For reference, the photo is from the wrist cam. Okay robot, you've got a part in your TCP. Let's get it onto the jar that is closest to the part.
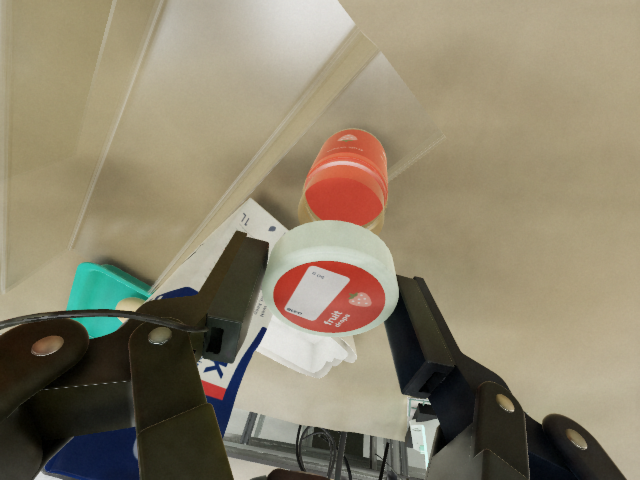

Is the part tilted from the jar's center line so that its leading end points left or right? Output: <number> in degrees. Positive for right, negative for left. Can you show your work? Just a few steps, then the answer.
Leading end at [330, 269]
10 mm back along its center line: [329, 286]
If it were straight, that would be at [327, 286]
The difference has a component of 2.5 px right
At about 2.38 px/mm, that's 2.5 / 2.38 = 1.1 mm
Its tail end leans asin(1.1 / 10) = 6° that way, so its leading end points left
Answer: -6

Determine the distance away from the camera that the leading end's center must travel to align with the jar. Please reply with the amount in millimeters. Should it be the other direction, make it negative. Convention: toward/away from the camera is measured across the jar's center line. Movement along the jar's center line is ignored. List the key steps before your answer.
Leading end at [330, 269], jar at [339, 218]
Gap along the axis ≈ 35.9 mm
Pushed straight on, it lands at [339, 224]
Its miss has a component of 6.6 px away from the camera
Scale that way ≈ 1.5 px/mm
Offset = 6.6 / 1.5 = 4.4 mm
Answer: -4.4

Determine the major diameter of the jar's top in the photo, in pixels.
87

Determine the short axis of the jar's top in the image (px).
73

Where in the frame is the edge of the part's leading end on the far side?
[322, 307]

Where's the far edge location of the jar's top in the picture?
[333, 250]

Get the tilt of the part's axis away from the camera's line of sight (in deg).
45

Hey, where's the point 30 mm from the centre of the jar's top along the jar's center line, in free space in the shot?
[332, 254]

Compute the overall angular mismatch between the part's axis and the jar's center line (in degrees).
6
